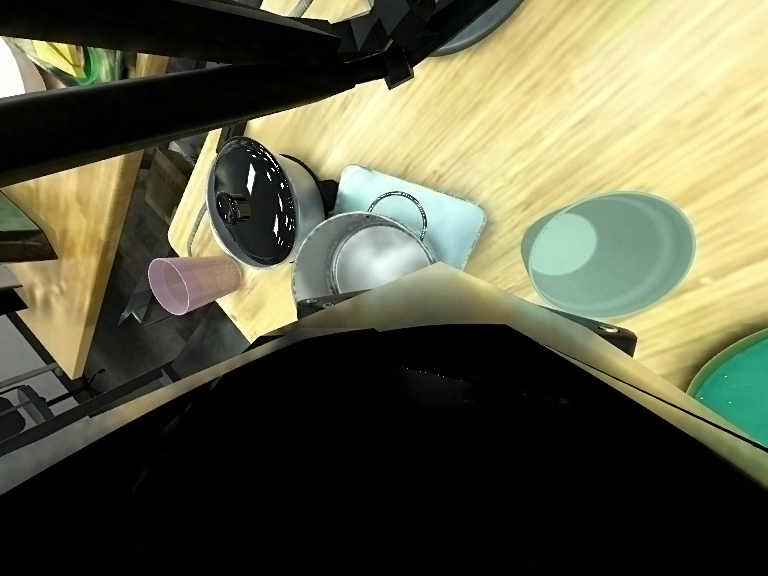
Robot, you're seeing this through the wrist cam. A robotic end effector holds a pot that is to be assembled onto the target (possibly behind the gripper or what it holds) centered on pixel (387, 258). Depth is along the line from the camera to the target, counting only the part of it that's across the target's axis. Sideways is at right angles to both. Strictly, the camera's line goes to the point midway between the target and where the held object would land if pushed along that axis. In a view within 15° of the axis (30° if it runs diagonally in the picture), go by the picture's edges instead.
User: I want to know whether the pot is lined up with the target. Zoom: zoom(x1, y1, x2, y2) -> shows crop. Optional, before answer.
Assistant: zoom(170, 60, 580, 470)
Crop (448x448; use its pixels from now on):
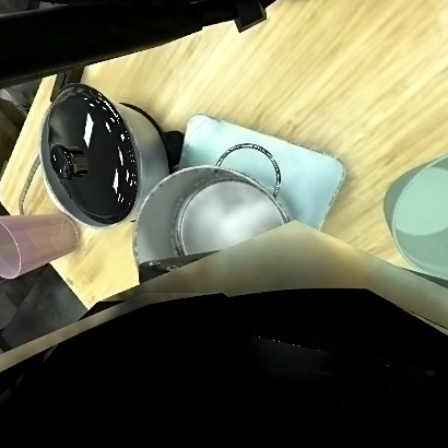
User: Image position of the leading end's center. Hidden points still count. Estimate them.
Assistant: (231, 237)
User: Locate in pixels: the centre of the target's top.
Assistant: (237, 217)
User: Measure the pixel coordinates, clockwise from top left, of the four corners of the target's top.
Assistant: (189, 109), (351, 161), (279, 313), (159, 255)
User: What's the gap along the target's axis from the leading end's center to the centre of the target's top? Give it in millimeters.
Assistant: Can't tell exactly at this size: probably 8 to 33 mm. A closer look would help.
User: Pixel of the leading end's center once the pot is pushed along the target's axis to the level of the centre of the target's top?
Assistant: (238, 232)
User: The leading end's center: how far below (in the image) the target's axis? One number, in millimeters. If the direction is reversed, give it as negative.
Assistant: 13.2
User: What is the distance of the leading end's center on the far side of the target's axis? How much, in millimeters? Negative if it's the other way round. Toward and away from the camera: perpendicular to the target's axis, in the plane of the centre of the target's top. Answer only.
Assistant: 6.8
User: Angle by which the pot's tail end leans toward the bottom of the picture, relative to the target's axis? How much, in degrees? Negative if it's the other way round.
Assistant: 3
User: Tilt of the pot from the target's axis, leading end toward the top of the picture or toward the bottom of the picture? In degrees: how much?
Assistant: Up, 3 degrees
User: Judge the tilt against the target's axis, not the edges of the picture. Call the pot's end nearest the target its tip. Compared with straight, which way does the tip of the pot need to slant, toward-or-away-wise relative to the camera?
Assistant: Toward the camera
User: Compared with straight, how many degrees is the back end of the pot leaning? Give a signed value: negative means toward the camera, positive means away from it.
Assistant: -5°
